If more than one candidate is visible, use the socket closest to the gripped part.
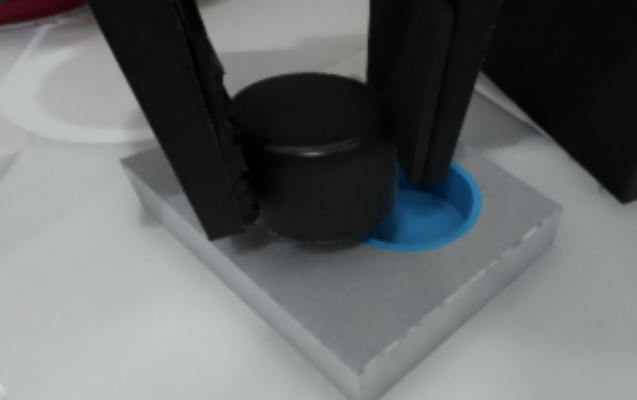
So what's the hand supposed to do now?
Tilt the gripped part's back end 3 degrees closer to the camera, pivoting on its bottom. Move the gripped part 20 mm right and 7 mm farther from the camera. Then guide it straight in.
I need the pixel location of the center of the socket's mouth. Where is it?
(406, 195)
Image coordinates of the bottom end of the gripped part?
(325, 194)
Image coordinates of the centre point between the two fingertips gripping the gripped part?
(317, 156)
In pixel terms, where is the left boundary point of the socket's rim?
(334, 196)
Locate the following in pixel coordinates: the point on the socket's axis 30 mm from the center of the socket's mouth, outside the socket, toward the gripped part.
(406, 95)
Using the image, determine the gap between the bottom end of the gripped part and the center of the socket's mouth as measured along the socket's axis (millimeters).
7 mm
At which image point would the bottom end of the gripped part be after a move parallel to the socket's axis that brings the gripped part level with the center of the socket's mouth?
(328, 216)
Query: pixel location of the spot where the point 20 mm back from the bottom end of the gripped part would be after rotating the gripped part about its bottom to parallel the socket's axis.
(314, 123)
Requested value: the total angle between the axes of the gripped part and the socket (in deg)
3 degrees
